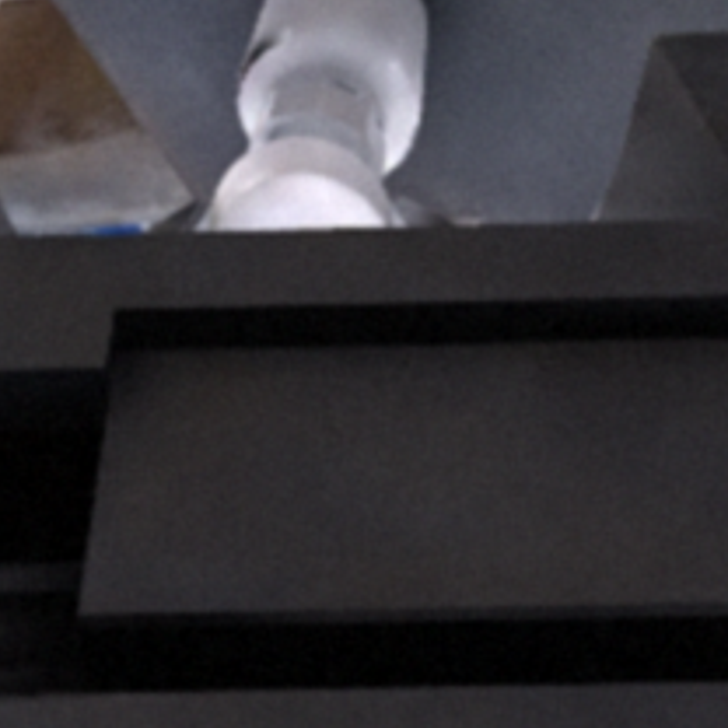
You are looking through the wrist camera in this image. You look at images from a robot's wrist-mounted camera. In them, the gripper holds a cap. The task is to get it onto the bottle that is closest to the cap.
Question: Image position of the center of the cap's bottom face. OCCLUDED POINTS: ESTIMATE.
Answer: (300, 221)
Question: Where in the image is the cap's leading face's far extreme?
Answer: (286, 308)
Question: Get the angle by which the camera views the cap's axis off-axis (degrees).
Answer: 31.0
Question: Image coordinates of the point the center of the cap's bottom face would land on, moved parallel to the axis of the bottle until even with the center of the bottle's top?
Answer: (312, 164)
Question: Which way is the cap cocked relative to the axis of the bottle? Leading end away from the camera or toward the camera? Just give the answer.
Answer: Away
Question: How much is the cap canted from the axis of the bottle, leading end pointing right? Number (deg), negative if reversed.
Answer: -7.2
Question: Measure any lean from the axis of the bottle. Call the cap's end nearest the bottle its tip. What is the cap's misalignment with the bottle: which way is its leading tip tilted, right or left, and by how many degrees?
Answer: Left, 7.2 degrees
